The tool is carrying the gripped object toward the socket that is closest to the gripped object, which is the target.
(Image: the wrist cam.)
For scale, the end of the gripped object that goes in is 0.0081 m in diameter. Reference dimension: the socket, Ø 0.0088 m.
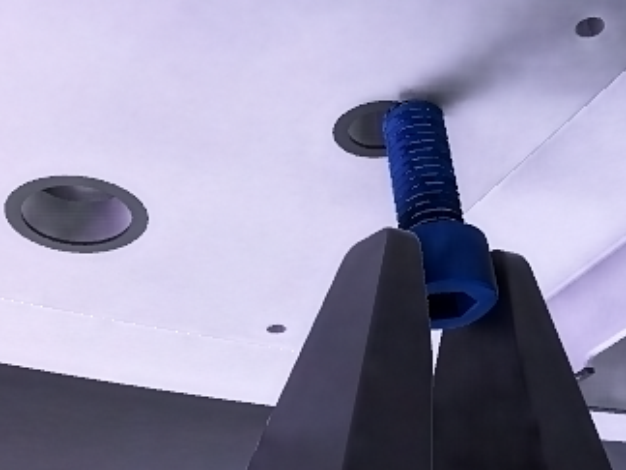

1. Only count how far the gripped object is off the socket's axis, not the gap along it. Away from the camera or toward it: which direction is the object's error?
Toward the camera.
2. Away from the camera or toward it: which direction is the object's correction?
Away from the camera.
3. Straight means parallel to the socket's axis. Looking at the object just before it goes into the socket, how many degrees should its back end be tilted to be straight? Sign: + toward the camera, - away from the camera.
-2°
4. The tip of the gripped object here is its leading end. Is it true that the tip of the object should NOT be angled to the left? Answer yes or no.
yes
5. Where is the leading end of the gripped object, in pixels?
(412, 117)
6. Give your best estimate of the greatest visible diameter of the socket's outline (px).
65 px
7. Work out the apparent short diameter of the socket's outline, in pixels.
38 px
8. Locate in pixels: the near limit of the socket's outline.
(377, 110)
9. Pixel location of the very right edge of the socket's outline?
(412, 126)
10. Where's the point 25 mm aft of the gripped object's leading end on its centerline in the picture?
(441, 281)
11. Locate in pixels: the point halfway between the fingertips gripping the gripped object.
(423, 248)
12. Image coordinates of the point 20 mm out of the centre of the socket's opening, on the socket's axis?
(394, 258)
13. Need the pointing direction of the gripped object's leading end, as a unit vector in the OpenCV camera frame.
[-0.13, -0.79, 0.60]
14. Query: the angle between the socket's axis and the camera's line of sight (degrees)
54°
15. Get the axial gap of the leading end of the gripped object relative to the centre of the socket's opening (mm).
1.6 mm
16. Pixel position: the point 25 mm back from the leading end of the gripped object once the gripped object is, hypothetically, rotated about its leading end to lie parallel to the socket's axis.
(435, 285)
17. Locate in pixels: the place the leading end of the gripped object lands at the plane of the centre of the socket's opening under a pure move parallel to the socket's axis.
(411, 107)
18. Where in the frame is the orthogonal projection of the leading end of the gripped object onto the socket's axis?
(381, 139)
